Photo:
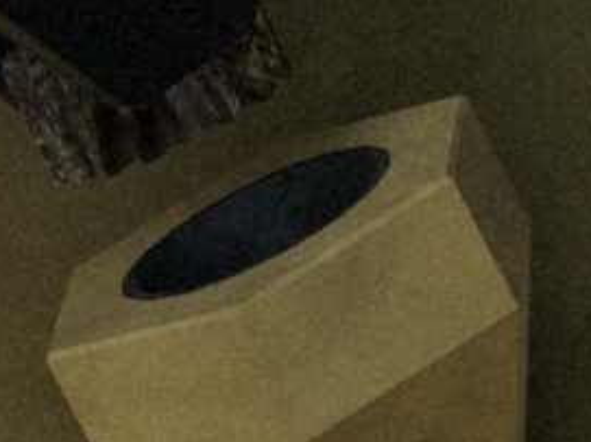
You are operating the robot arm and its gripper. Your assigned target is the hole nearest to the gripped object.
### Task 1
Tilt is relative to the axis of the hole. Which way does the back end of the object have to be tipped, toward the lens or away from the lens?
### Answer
Toward the lens
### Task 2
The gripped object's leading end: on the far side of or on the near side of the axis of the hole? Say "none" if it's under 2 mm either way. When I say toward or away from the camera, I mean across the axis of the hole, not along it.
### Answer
Far side
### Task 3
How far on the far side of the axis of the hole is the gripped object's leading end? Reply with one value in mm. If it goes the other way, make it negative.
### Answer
+5.2
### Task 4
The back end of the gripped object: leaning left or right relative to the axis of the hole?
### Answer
Right
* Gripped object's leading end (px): [174, 128]
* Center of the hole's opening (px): [255, 222]
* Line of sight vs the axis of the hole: 75°
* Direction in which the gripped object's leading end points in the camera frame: [0.42, 0.88, 0.22]
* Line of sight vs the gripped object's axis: 81°
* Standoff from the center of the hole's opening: 8.6 mm
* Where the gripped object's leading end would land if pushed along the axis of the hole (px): [223, 221]
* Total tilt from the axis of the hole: 5°
